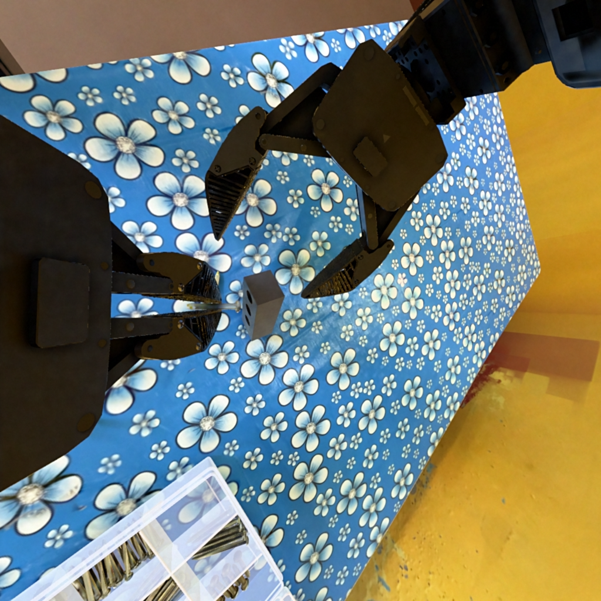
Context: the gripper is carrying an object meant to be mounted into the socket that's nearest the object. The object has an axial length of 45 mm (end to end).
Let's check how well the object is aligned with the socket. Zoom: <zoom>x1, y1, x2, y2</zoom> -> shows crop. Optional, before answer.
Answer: <zoom>180, 250, 280, 350</zoom>
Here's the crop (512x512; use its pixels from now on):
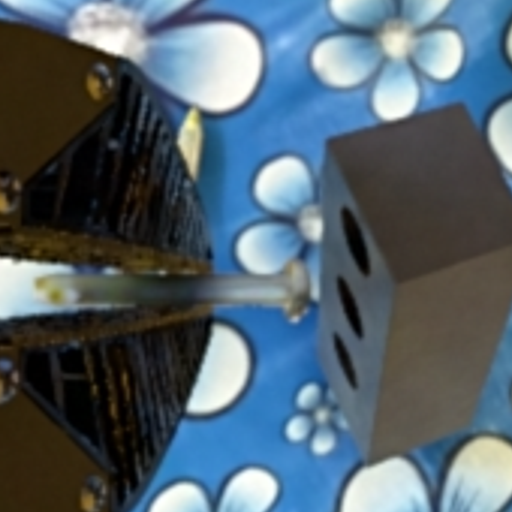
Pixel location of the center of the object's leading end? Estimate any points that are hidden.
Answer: (307, 289)
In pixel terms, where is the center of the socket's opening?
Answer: (349, 307)
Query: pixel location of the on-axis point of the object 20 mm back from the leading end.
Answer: (194, 289)
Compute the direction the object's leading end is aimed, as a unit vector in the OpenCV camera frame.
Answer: [0.85, 0.01, 0.52]
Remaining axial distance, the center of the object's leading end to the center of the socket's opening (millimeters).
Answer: 6.3 mm
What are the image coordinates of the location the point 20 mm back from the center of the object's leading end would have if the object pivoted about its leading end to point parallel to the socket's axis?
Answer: (198, 325)
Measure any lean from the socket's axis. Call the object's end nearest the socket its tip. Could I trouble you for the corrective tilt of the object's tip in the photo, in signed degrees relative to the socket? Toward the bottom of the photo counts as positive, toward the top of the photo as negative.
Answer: -18°
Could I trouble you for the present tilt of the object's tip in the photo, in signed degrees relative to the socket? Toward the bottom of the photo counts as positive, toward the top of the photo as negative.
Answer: +18°
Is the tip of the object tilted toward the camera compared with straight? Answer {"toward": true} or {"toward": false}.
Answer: {"toward": false}
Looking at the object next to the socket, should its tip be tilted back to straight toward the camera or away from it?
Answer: Its tip should be tilted back toward the camera.
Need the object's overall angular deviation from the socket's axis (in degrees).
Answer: 19
